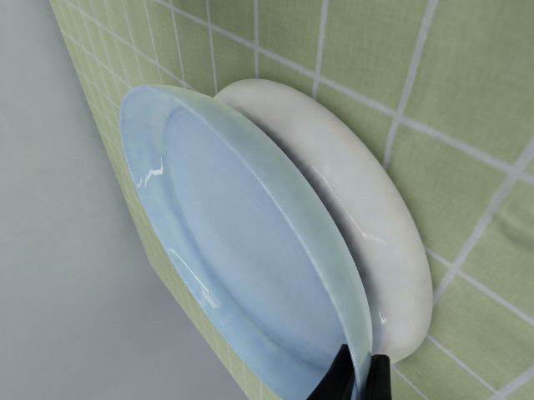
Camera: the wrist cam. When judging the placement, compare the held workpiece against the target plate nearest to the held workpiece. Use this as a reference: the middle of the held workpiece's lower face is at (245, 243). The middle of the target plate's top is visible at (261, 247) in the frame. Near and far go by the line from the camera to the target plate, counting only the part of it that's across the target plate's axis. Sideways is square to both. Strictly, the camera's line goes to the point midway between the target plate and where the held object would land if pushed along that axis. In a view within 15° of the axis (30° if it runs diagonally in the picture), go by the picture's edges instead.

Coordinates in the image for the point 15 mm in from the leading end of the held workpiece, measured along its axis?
(223, 258)
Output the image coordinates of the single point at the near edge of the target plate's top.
(333, 204)
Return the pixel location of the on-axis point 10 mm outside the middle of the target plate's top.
(248, 256)
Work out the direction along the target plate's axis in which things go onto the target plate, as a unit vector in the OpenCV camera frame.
[0.76, -0.45, 0.46]
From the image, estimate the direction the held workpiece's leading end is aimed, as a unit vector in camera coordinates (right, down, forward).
[0.75, -0.46, 0.47]
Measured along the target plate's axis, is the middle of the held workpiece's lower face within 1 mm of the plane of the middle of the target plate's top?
no
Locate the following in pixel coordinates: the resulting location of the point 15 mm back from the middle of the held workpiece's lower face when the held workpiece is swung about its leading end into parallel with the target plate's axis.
(222, 257)
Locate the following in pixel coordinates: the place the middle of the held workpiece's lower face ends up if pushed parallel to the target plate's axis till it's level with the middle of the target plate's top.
(262, 232)
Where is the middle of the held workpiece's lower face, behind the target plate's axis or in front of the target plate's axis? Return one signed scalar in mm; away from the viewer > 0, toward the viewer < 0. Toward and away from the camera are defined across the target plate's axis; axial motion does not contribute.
-12.3
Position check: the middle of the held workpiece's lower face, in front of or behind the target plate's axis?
in front
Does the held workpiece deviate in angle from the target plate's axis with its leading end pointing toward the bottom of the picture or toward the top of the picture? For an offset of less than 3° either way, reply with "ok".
ok
